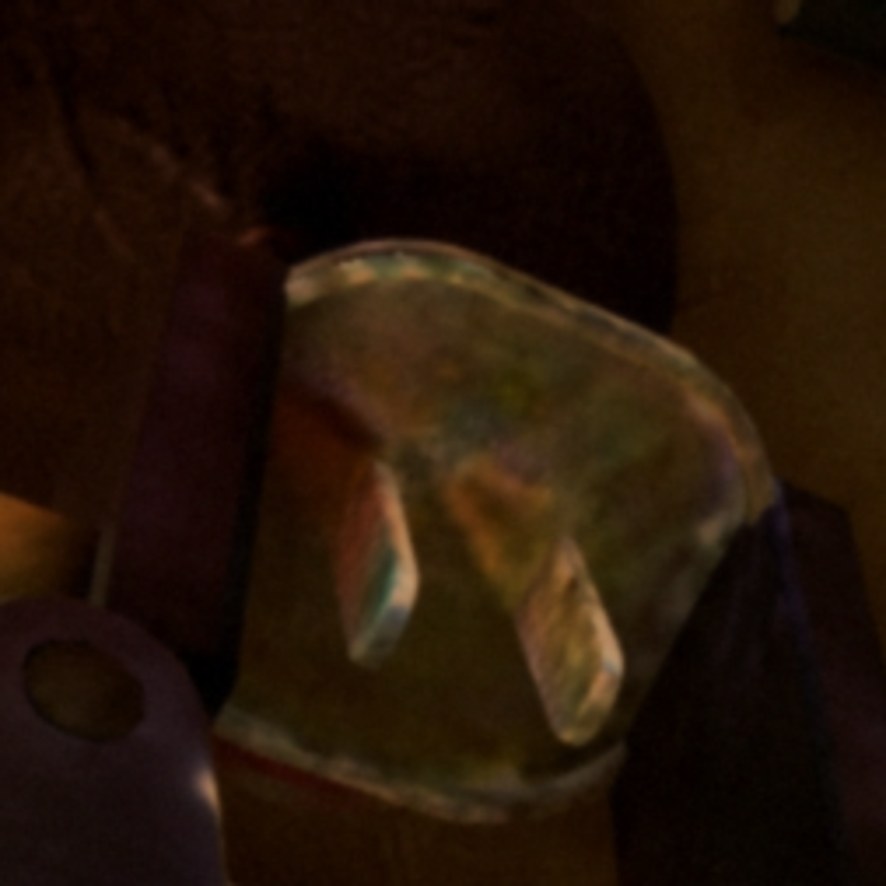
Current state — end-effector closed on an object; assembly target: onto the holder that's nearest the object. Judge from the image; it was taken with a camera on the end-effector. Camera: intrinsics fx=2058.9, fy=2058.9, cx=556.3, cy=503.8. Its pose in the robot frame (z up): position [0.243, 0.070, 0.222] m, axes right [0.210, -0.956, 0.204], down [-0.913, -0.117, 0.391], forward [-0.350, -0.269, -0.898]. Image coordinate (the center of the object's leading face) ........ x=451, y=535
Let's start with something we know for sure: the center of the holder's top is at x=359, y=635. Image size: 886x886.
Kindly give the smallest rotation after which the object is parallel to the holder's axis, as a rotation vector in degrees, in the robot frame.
[2, 0, 0]
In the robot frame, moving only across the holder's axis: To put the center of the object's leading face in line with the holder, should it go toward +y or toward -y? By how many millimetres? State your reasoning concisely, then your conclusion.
Move to the right ≈ -7.8 mm, along [0.45, -0.89, 0.00]
Move further from the camera ≈ 13.1 mm, along [-0.89, -0.45, 0.00]
y: -7.8 × -0.89 + 13.1 × -0.45 = 1.0 mm
Answer: 1.0 mm +y
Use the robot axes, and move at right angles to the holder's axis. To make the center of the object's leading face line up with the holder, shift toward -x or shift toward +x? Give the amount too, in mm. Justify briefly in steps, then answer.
Move to the right ≈ -7.8 mm, along [0.45, -0.89, 0.00]
Move further from the camera ≈ 13.1 mm, along [-0.89, -0.45, 0.00]
x: -7.8 × 0.45 + 13.1 × -0.89 = -15.2 mm
Answer: 15.2 mm -x
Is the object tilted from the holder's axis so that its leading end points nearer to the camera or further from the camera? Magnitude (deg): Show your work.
Leading end at x=451, y=535
10 mm back along its center line: x=471, y=603
If it were straight, that would be at x=478, y=604
The difference has a component of 2.8 px nearer to the camera
At about 15.27 px/mm, that's 2.8 / 15.27 = 0.2 mm
Its back end leans asin(0.2 / 10) = 1° that way, so its leading end points further from the camera
Answer: 1 degree further
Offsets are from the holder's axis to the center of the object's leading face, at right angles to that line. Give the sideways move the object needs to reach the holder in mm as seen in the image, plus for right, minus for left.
-7.8 mm
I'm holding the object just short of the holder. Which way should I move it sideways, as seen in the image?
Left.
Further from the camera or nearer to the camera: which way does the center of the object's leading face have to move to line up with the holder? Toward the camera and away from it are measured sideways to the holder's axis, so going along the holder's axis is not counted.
Further
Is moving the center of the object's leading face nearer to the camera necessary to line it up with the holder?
No
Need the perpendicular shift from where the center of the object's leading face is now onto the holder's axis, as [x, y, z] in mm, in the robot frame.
[-15.3, 1.1, 0.0]
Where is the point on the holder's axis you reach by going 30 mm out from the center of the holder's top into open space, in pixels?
x=419, y=863
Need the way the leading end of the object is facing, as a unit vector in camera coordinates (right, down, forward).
[-0.17, -0.39, 0.91]
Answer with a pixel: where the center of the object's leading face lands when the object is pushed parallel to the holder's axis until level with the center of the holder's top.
x=414, y=441
